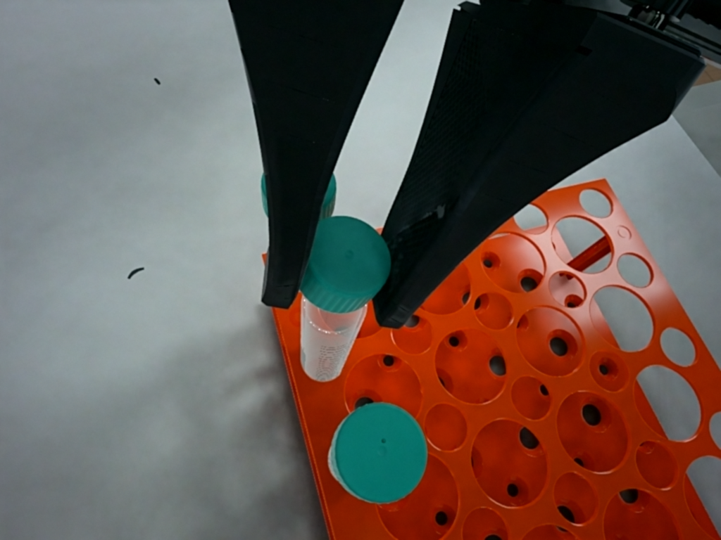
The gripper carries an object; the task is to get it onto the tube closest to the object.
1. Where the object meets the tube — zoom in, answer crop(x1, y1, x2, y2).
crop(270, 190, 470, 390)
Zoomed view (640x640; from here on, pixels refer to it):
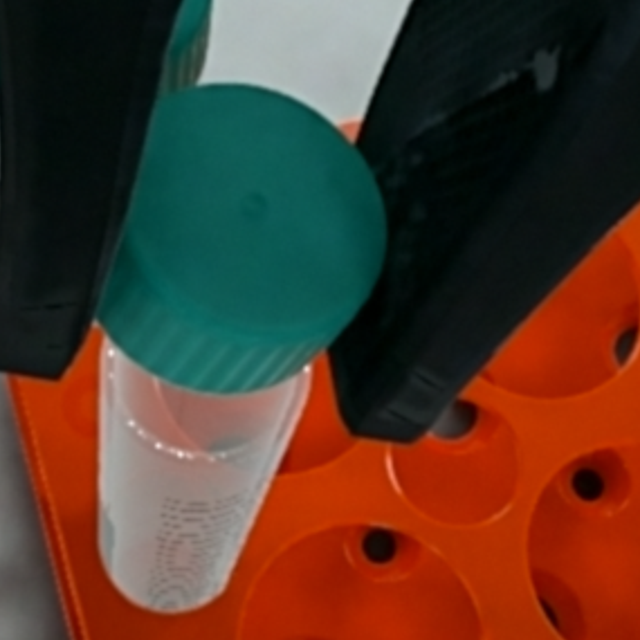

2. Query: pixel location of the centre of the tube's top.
[206, 363]

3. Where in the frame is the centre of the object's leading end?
[212, 265]

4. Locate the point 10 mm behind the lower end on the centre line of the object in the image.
[252, 208]

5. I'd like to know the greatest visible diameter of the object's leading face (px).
278

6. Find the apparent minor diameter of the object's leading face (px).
240

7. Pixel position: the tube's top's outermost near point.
[185, 465]

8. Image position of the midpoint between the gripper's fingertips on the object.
[196, 341]

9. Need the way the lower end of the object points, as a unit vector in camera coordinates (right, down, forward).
[-0.33, 0.41, 0.85]

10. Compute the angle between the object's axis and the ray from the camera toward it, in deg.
30

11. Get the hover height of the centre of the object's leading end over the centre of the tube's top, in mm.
5.2

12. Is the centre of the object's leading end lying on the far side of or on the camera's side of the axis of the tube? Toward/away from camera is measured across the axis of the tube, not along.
far side

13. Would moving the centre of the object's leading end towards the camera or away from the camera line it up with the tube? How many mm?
6.1 mm towards

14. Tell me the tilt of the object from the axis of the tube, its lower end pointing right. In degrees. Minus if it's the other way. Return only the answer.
-12

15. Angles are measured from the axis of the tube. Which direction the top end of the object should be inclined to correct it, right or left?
It should be inclined to the left.

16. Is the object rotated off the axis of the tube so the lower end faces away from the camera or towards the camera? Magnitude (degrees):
5° towards

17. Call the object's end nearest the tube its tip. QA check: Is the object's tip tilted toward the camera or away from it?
The tip is tilted 5° toward the camera.
